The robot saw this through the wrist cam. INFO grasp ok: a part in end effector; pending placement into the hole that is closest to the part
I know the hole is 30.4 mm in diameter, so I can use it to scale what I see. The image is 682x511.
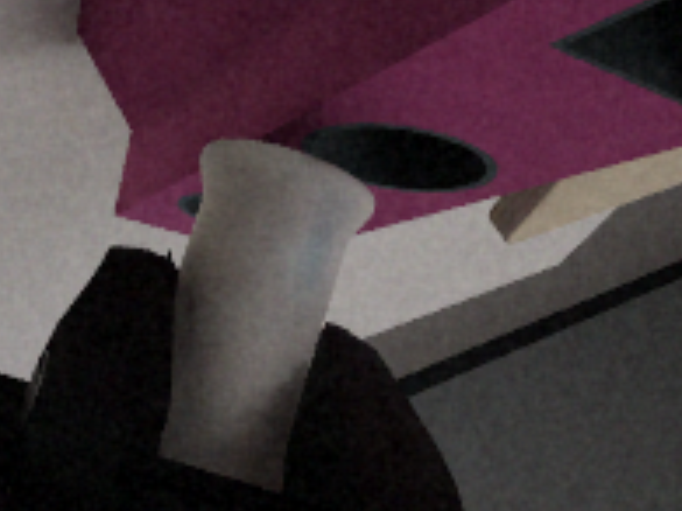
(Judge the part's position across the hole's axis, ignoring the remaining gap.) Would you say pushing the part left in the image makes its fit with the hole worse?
Yes

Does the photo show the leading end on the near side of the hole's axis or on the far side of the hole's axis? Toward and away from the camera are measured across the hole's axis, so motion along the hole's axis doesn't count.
Near side

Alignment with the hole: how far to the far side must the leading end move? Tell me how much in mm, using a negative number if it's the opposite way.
6.9

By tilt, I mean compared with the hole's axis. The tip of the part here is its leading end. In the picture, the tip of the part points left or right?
right

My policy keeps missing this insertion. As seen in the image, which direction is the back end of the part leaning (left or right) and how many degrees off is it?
Left, 7 degrees

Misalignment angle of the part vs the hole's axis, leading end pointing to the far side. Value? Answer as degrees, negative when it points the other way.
1
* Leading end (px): (289, 176)
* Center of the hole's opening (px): (398, 161)
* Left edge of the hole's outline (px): (311, 147)
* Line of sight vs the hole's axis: 71°
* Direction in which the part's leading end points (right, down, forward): [0.29, -0.94, 0.19]
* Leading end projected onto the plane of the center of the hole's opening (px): (297, 131)
